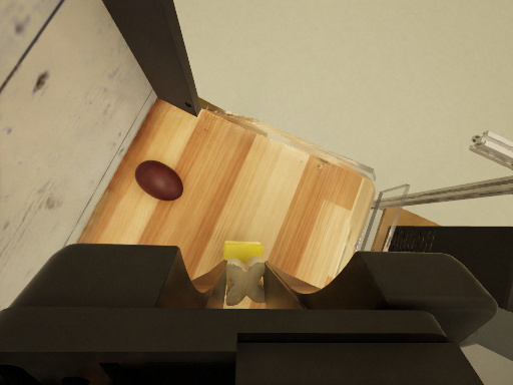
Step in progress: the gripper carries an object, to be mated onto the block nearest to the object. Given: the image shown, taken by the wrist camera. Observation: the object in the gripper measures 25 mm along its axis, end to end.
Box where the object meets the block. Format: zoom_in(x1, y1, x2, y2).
zoom_in(190, 210, 310, 330)
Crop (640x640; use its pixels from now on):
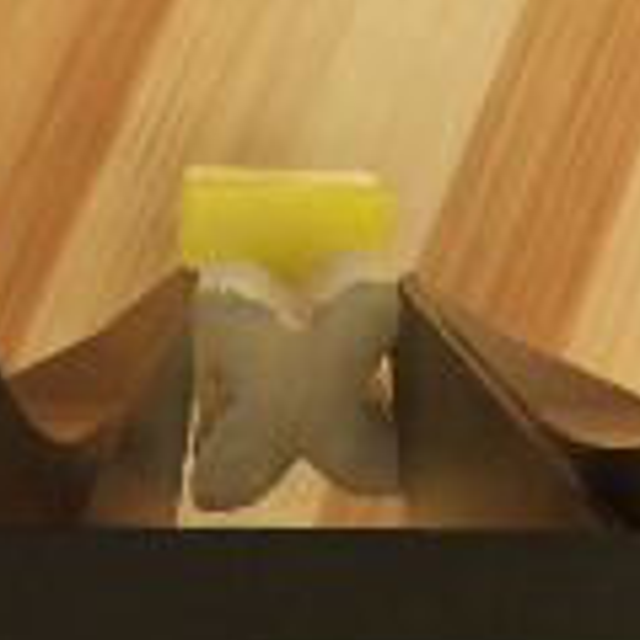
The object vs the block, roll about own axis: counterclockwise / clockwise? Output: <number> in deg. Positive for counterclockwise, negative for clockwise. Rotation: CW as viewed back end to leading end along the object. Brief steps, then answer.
Across its leading end, its midline runs from (195,351) to (383,337)
Matched to the block, that would run from (195,342) to (383,346)
So it's rolled about 5° counterclockwise
Answer: 5
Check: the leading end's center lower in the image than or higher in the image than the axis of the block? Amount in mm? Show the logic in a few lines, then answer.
Leading end at (290,344), block at (282,294)
Gap along the axis ≈ 3.0 mm
Pushed straight on, it lands at (289,339)
Its miss has a component of 45.6 px toward the bottom of the picture
Scale that way ≈ 7.76 px/mm
Offset = 45.6 / 7.76 = 5.9 mm
Answer: 5.9 mm lower
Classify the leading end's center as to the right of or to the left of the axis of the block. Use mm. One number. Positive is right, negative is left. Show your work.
Leading end at (290,344), block at (282,294)
Gap along the axis ≈ 3.0 mm
Pushed straight on, it lands at (289,339)
Its miss has a component of 7.2 px right
Scale that way ≈ 7.56 px/mm
Offset = 7.2 / 7.56 = 1.0 mm
Answer: 1.0
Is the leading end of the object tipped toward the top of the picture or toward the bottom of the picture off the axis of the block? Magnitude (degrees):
1 degree up
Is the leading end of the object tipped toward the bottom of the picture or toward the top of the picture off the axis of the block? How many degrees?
1 degree up
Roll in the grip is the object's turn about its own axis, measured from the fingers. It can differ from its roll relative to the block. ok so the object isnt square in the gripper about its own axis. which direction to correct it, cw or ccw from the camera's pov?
cw
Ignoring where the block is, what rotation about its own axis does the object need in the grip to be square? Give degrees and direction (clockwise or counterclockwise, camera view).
5° clockwise
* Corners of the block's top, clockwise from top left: (181,179), (390,185), (383,410), (169,407)
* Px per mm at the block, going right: 7.5
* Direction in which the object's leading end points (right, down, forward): [-0.09, 0.12, 0.99]
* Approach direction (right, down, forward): [-0.10, 0.14, 0.99]
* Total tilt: 1 degree
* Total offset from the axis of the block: 6.0 mm
